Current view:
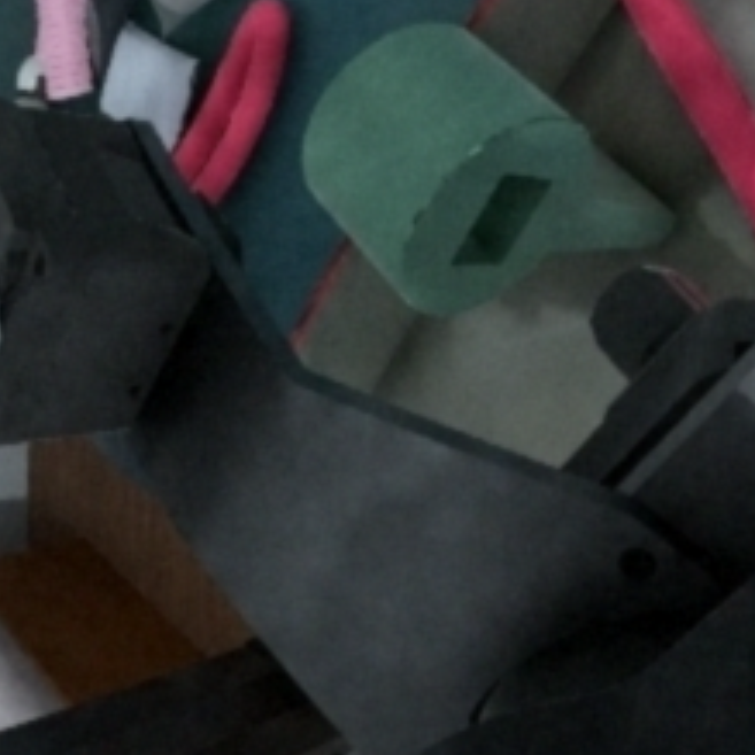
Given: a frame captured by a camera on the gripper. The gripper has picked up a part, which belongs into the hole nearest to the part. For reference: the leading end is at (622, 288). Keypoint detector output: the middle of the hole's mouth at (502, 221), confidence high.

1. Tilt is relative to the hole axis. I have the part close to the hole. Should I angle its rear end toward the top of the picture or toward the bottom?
Top
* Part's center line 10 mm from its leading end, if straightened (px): (654, 317)

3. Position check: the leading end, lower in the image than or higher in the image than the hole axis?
Higher

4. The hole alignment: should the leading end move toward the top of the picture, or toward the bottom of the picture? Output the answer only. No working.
Down
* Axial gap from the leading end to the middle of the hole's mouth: 33.6 mm
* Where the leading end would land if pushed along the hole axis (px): (524, 197)
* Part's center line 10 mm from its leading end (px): (651, 320)
